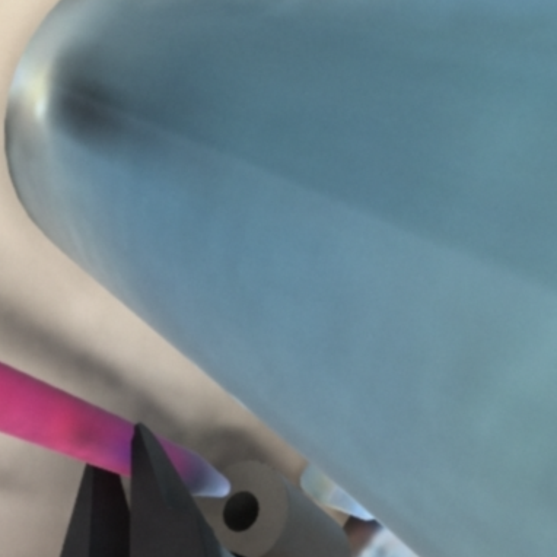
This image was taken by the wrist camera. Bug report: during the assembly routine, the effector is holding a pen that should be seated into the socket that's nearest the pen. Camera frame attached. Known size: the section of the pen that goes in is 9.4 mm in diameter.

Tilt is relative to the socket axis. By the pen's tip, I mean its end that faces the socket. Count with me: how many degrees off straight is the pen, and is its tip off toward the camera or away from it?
10 degrees, away from the camera.
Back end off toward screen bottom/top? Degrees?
Toward screen bottom, 6°
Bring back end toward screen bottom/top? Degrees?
Toward screen top, 6°
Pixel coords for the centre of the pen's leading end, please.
x=222, y=487
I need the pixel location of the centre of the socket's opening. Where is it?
x=240, y=511
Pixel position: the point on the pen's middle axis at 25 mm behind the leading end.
x=173, y=467
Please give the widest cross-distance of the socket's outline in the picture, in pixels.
42
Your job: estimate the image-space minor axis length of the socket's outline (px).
34
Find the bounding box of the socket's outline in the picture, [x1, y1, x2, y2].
[223, 491, 259, 531]
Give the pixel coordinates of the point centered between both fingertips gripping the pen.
x=122, y=435
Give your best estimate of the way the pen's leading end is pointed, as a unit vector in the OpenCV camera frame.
[0.42, 0.42, 0.80]
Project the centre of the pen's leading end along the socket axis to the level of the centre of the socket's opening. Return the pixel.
x=244, y=504
